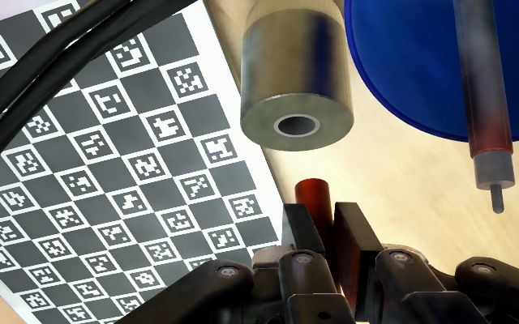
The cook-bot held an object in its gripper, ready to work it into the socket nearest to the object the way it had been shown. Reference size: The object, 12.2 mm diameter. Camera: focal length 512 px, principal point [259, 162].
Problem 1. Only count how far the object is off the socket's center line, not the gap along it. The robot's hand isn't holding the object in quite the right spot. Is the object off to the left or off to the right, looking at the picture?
It's off to the right.
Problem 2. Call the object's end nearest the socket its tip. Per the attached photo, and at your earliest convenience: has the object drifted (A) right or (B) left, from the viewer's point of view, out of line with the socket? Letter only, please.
A
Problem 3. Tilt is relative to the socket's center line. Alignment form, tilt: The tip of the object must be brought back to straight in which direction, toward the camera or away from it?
The tip must be brought back 3.9° toward the camera.
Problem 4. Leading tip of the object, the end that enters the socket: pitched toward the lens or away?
Away
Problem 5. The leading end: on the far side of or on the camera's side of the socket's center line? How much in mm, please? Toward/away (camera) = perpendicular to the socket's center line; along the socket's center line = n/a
0.0 mm
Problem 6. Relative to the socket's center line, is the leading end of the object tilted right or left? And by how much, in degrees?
left, 2.4°
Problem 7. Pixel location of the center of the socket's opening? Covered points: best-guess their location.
[296, 126]
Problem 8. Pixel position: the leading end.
[311, 185]
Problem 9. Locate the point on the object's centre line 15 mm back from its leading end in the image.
[315, 224]
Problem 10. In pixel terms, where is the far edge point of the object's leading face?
[311, 193]
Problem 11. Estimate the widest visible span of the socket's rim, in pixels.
37 px
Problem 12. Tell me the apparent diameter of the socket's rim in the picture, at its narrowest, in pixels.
19 px
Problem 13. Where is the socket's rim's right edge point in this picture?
[315, 125]
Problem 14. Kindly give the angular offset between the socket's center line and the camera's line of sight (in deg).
59.9°
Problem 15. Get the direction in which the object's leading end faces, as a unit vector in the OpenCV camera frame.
[-0.03, -0.86, 0.50]
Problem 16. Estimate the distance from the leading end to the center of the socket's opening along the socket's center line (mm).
24.7 mm
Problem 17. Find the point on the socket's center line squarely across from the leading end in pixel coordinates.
[298, 185]
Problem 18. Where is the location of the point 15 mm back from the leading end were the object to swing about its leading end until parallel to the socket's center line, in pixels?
[313, 225]
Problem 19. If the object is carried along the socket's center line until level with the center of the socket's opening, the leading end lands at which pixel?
[308, 125]
